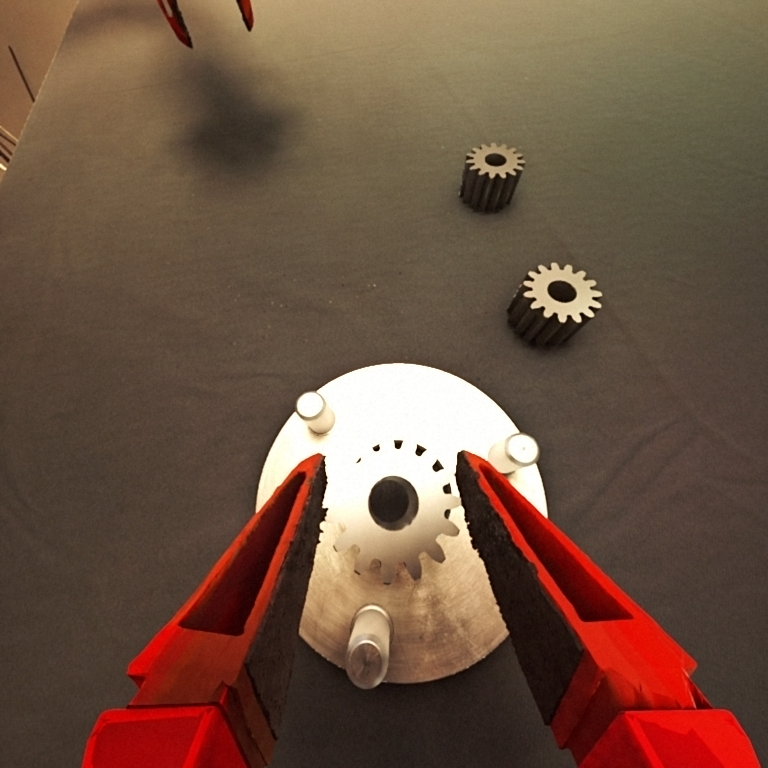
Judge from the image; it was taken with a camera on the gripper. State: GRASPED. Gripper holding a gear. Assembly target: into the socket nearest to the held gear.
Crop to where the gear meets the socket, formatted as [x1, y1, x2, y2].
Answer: [290, 400, 540, 650]
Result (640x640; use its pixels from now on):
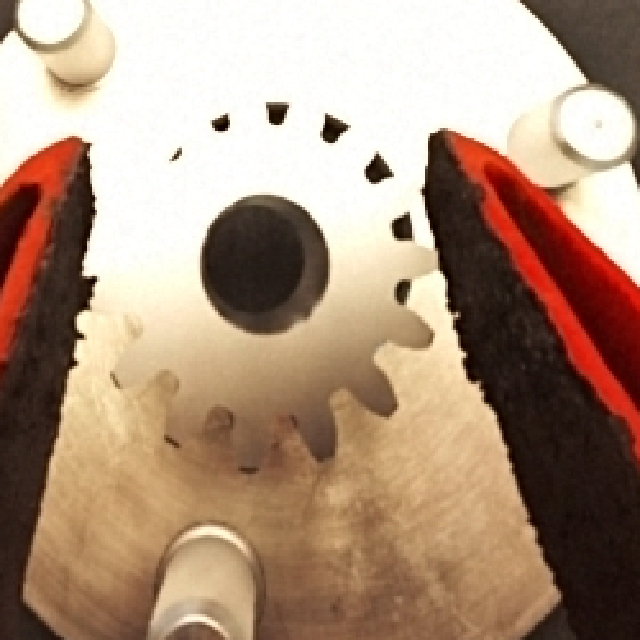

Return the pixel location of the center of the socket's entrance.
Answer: [278, 236]

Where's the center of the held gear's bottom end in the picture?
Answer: [254, 257]

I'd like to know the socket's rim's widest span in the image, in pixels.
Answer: 291

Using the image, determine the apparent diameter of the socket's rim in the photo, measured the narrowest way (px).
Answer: 269

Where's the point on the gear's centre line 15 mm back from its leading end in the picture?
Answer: [259, 259]

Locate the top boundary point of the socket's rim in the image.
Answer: [275, 101]

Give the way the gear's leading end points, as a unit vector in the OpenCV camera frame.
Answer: [-0.03, 0.37, 0.93]

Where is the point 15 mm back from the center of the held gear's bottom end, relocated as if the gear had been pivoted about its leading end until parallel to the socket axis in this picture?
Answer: [252, 257]

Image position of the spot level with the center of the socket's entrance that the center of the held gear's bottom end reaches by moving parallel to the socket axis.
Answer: [256, 258]

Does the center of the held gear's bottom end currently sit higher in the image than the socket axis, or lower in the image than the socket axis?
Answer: lower

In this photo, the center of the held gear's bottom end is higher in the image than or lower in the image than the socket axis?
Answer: lower

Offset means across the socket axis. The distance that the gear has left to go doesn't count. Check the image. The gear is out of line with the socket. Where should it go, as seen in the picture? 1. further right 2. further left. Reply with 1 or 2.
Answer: 1

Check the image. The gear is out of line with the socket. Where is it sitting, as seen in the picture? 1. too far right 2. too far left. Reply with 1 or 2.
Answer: 2

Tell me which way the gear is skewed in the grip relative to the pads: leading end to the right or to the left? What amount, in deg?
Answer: 0°

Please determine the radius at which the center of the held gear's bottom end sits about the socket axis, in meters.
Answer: 0.0056
